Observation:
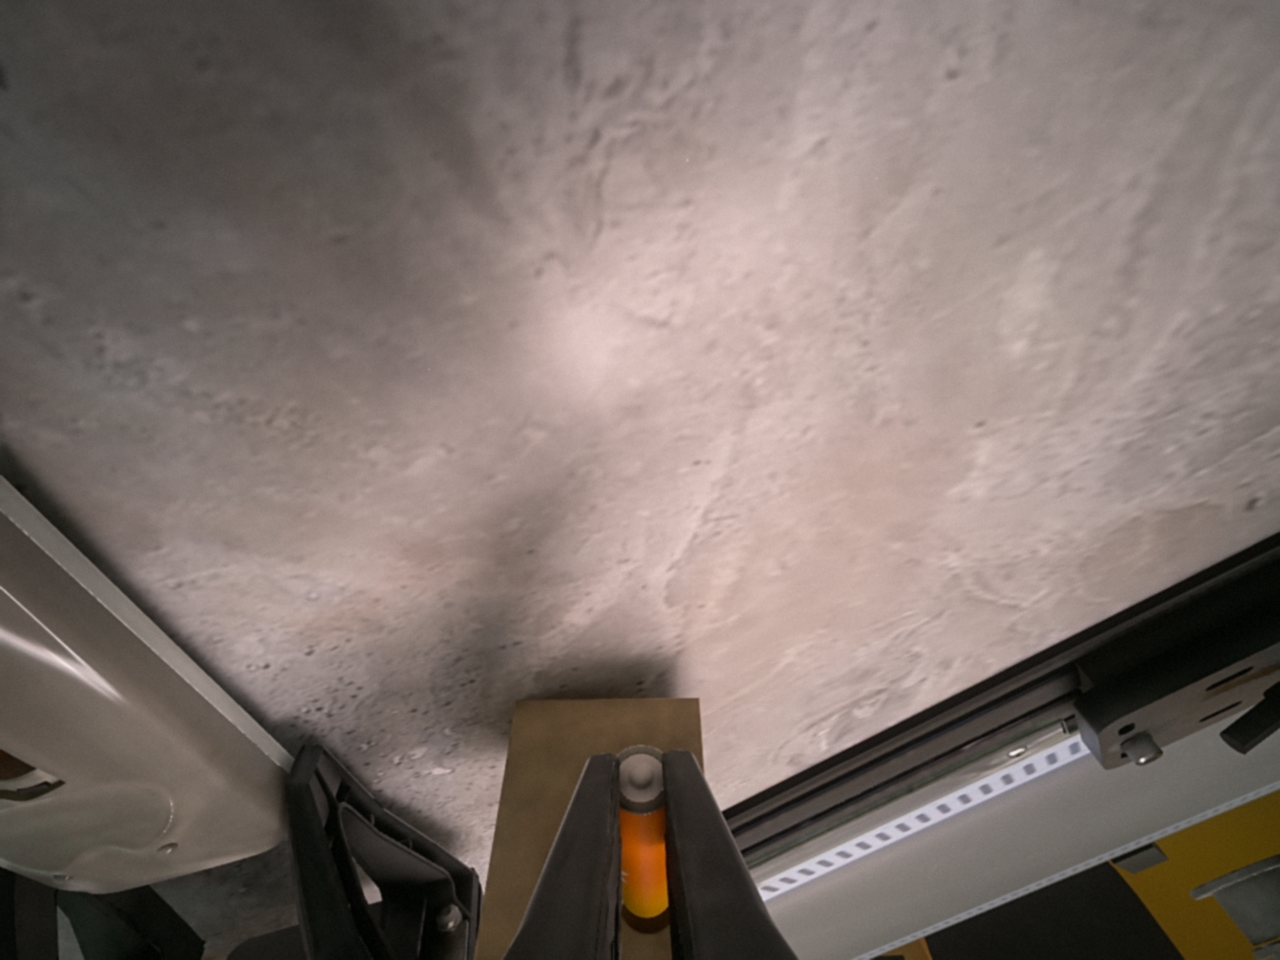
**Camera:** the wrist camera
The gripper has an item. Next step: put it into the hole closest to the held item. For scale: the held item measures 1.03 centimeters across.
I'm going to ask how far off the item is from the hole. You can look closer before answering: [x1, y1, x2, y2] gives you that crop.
[570, 760, 770, 960]
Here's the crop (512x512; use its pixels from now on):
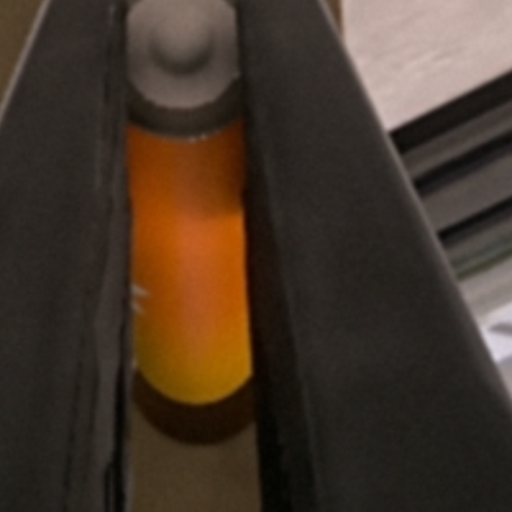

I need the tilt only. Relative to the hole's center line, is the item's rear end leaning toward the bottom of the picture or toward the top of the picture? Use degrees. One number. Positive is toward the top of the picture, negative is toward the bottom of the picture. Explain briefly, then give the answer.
Leading end at (196, 326)
30 mm back along its center line: (187, 146)
If it were straight, that would be at (182, 185)
The difference has a component of 39.5 px toward the top of the picture
At about 17.44 px/mm, that's 39.5 / 17.44 = 2.3 mm
Its rear end leans asin(2.3 / 30) = 4° that way, so its leading end points toward the bottom of the picture
=> 4

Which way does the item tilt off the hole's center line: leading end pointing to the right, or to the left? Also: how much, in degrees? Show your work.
Leading end at (196, 326)
30 mm back along its center line: (187, 146)
If it were straight, that would be at (182, 185)
The difference has a component of 5.1 px to the right
At about 16.08 px/mm, that's 5.1 / 16.08 = 0.3 mm
Its rear end leans asin(0.3 / 30) = 1° that way, so its leading end points to the left
=> left, 1 degree

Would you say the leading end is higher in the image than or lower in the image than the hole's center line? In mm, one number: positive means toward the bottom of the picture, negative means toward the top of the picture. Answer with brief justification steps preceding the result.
Leading end at (196, 326), hole at (200, 350)
Gap along the axis ≈ 4.3 mm
Pushed straight in, it lands at (198, 343)
Its miss has a component of 7.7 px toward the top of the picture
Scale that way ≈ 15.35 px/mm
Offset = 7.7 / 15.35 = 0.5 mm
=> -0.5
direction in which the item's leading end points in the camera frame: [0.03, 0.78, 0.62]
